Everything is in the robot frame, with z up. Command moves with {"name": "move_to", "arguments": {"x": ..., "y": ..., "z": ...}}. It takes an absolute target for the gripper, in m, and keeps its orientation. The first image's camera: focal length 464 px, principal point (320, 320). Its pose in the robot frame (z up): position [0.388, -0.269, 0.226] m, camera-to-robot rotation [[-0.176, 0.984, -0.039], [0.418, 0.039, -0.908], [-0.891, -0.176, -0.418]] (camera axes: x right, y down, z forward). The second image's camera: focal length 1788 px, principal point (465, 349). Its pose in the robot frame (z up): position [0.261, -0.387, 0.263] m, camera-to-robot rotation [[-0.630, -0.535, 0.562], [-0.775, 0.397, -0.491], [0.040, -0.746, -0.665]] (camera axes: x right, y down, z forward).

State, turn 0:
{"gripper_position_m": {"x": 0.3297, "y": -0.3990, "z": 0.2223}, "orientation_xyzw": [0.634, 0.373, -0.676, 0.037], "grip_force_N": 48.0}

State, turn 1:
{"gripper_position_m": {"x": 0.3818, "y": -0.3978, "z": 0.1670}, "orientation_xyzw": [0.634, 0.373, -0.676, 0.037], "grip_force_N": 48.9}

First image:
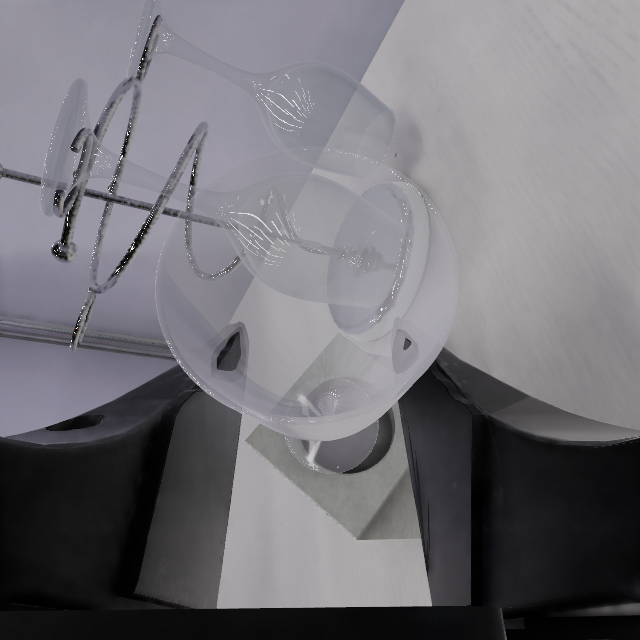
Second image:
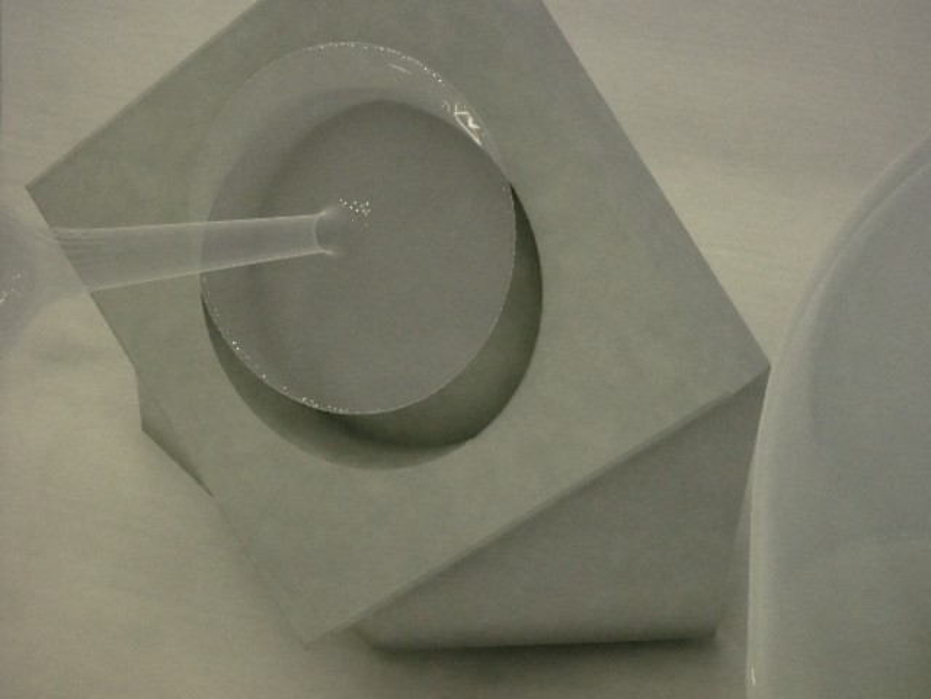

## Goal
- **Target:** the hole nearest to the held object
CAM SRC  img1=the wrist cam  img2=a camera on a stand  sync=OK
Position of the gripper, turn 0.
{"x": 0.3297, "y": -0.3990, "z": 0.2223}
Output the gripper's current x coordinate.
0.3818
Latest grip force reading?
48.9 N
